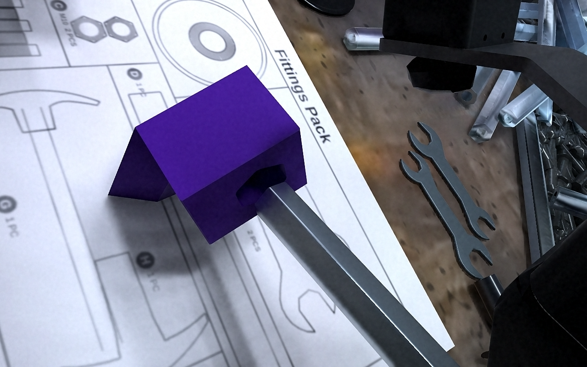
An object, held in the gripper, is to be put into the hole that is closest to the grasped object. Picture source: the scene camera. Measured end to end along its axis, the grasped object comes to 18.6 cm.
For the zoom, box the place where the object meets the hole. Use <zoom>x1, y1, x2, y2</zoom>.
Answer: <zoom>180, 117, 430, 367</zoom>
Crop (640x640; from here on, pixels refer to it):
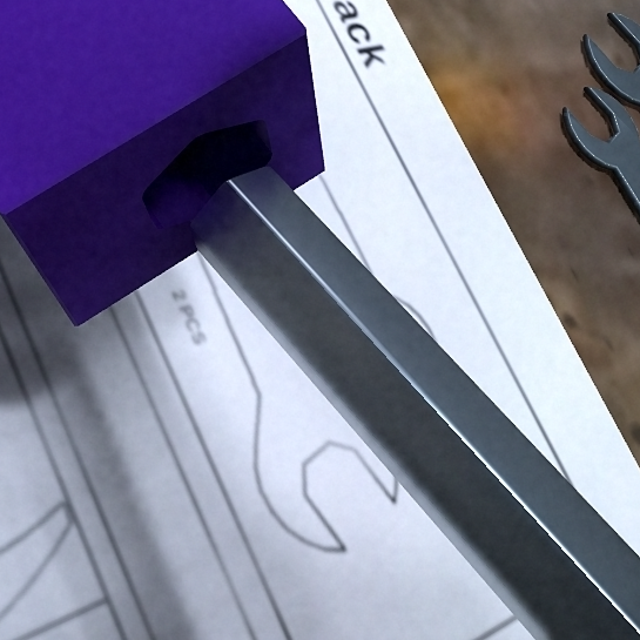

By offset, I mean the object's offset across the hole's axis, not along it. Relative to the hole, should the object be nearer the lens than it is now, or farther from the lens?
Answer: Nearer

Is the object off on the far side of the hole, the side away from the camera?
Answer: Yes

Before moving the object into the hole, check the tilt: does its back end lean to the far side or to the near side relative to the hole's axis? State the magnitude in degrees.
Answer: 0°
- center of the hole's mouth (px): (209, 175)
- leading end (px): (233, 207)
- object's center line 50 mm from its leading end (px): (446, 442)
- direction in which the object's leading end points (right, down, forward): [-0.62, -0.65, 0.44]
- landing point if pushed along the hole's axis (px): (221, 191)
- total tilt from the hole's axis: 5°
